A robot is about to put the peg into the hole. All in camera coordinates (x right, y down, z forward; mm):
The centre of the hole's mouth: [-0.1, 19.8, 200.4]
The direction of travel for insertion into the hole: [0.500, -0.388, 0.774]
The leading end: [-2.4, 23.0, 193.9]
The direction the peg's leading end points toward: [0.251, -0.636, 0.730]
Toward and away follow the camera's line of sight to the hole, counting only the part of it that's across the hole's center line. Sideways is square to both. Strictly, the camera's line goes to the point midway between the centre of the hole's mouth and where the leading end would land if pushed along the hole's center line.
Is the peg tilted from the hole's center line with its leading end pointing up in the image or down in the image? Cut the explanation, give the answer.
Up
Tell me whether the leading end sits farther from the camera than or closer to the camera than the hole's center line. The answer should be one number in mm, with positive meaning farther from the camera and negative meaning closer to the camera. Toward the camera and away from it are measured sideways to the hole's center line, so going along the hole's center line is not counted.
-1.1
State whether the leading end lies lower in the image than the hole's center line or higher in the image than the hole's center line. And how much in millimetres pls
Lower, 1.3 mm
